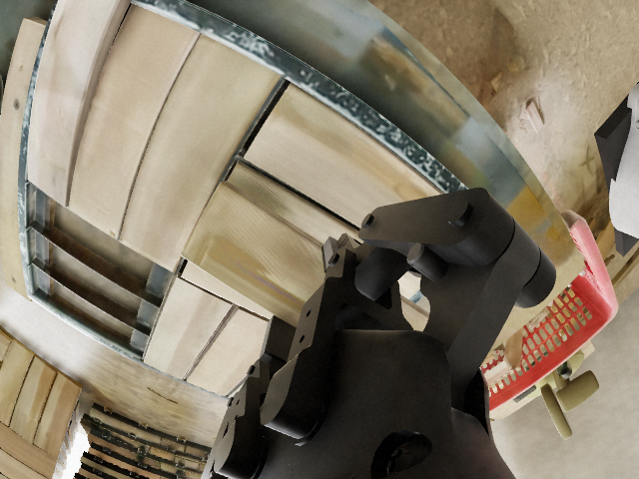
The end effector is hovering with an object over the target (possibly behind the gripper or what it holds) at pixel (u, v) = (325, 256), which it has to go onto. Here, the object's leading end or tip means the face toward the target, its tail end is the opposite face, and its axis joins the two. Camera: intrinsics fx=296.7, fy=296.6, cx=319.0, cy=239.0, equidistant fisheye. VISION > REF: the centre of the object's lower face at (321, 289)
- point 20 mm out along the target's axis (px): (327, 277)
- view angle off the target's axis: 36°
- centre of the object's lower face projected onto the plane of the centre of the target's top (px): (319, 259)
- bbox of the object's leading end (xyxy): [188, 180, 440, 369]
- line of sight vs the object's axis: 24°
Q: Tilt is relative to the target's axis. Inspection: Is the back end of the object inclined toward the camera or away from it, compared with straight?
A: The back end is inclined 18° toward the camera.
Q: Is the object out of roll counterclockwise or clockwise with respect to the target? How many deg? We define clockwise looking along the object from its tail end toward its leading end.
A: 0°
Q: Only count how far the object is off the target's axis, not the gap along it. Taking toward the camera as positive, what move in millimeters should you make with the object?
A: 2.4 mm
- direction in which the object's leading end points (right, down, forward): [-0.02, -0.25, 0.97]
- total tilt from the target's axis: 18°
